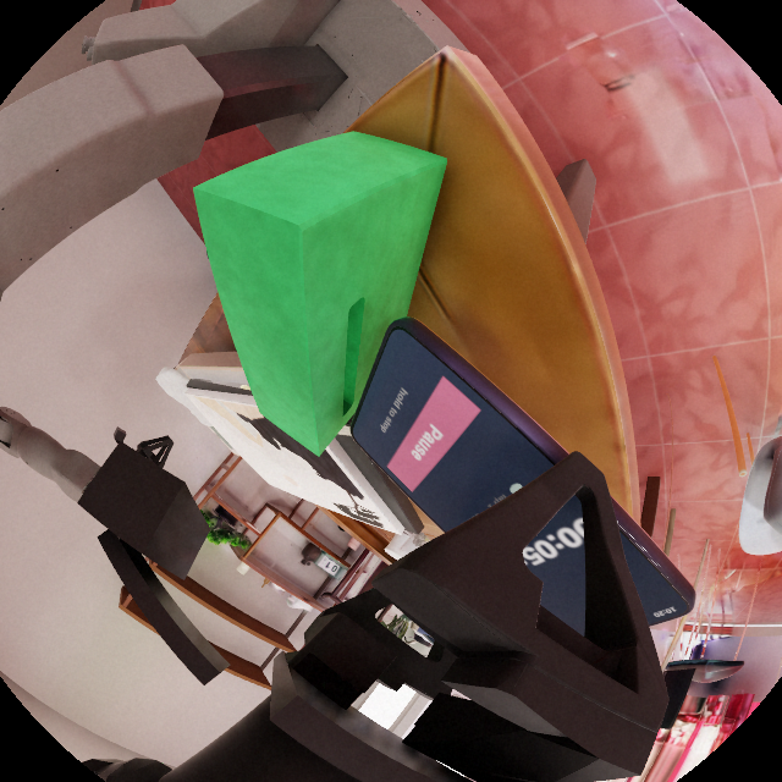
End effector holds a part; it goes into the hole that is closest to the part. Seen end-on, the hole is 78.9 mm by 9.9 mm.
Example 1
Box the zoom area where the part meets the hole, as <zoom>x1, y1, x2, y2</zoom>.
<zoom>270, 200, 670, 600</zoom>
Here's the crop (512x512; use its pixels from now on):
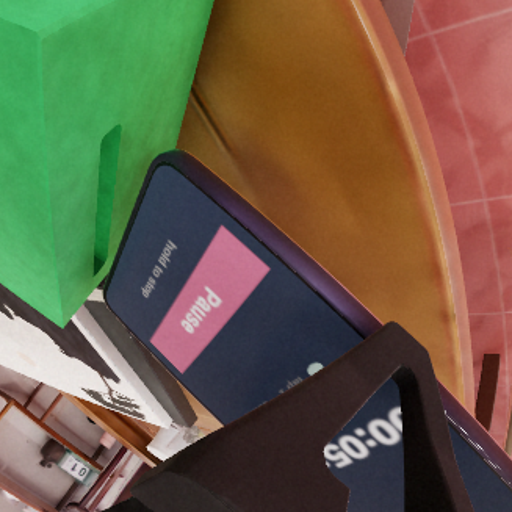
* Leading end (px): (129, 231)
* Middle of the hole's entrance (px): (104, 214)
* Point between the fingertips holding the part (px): (322, 402)
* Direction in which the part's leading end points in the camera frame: [-0.69, -0.66, 0.30]
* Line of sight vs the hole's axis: 71.8°
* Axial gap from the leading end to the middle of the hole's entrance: 9.8 mm
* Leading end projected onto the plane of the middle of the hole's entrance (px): (105, 216)
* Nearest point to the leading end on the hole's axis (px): (128, 229)
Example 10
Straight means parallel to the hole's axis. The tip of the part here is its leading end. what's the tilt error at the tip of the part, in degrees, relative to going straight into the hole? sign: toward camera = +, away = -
-7.5°
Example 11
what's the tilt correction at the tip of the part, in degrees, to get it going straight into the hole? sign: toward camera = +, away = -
+7.5°
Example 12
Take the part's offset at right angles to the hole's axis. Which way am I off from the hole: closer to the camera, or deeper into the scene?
Deeper into the scene.
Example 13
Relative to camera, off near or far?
Far
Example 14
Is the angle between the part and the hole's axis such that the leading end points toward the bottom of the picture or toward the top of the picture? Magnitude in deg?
11.6° up
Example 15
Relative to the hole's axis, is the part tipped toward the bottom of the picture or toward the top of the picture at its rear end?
Down
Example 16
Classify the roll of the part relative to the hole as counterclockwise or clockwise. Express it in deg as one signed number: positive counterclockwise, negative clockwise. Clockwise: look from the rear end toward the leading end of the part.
-13.2
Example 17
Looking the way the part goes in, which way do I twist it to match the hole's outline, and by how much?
Counterclockwise, 13.2°
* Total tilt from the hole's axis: 13.8°
